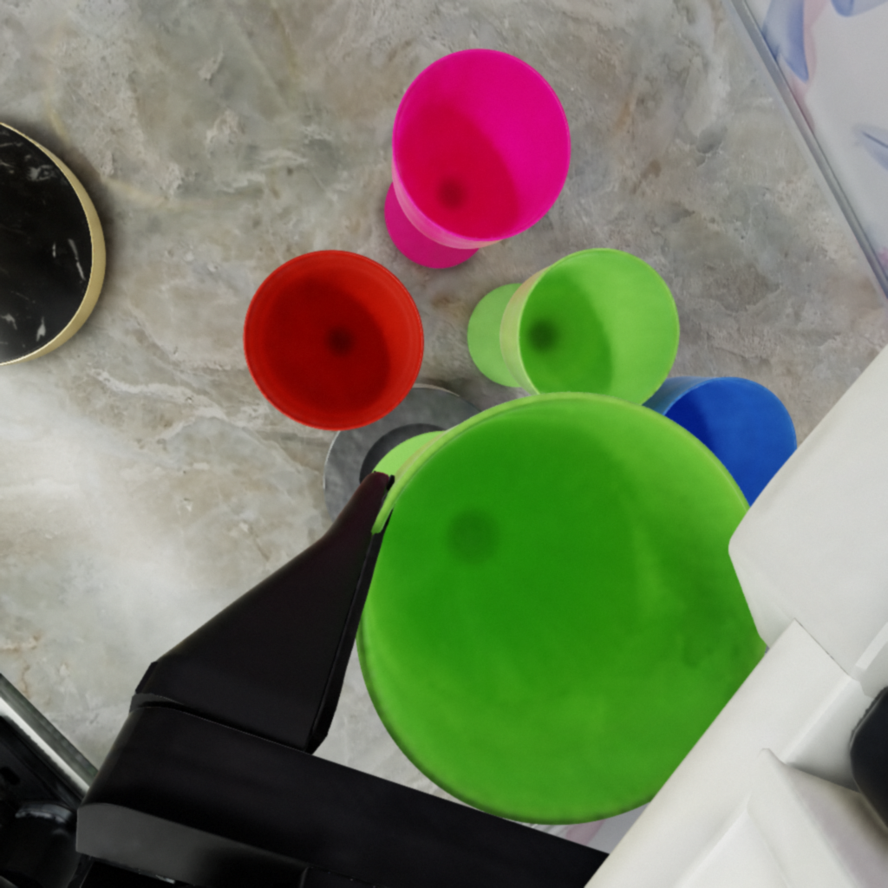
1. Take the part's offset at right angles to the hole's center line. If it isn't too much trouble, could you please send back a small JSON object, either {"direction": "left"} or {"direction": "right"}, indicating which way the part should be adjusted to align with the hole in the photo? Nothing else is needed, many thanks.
{"direction": "right"}
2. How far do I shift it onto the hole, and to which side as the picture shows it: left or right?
3.7 mm to the right
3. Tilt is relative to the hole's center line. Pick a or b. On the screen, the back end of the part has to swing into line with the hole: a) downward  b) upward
a
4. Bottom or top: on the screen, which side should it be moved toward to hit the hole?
bottom
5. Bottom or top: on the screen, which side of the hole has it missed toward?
top
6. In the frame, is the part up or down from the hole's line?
It's up from the line in the frame.
